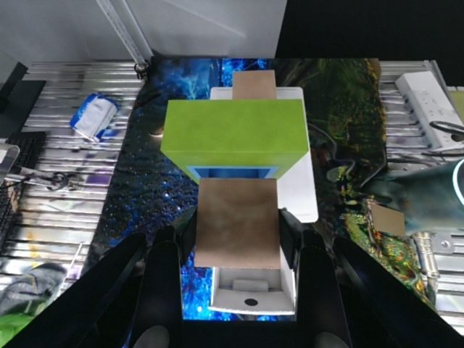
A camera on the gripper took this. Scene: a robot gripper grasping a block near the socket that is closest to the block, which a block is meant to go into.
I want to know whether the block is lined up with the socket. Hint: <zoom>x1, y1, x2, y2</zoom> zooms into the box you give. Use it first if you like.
<zoom>150, 120, 310, 280</zoom>
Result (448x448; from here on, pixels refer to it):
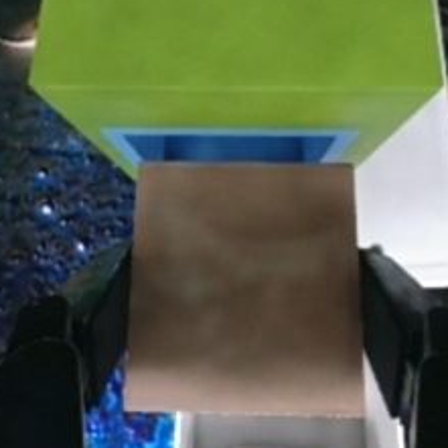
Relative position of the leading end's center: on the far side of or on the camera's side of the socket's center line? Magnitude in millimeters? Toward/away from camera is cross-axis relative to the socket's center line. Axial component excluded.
Can't tell exactly from this view: probably between 6.0 mm to the camera's side and 5.0 mm to the far side. A closer look or another angle would help.
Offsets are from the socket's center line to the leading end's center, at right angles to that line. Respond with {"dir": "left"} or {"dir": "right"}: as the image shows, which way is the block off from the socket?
{"dir": "right"}
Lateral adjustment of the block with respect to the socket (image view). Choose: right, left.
Left
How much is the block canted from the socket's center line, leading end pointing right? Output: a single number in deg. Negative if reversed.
0
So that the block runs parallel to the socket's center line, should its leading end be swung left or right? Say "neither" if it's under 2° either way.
neither
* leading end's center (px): (244, 178)
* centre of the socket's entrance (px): (231, 164)
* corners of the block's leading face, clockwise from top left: (137, 160), (354, 162), (314, 189), (172, 188)
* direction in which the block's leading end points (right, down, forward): [0.01, -0.98, 0.21]
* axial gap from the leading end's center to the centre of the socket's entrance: 5.4 mm
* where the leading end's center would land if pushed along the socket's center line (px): (244, 162)
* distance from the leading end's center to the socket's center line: 5.5 mm
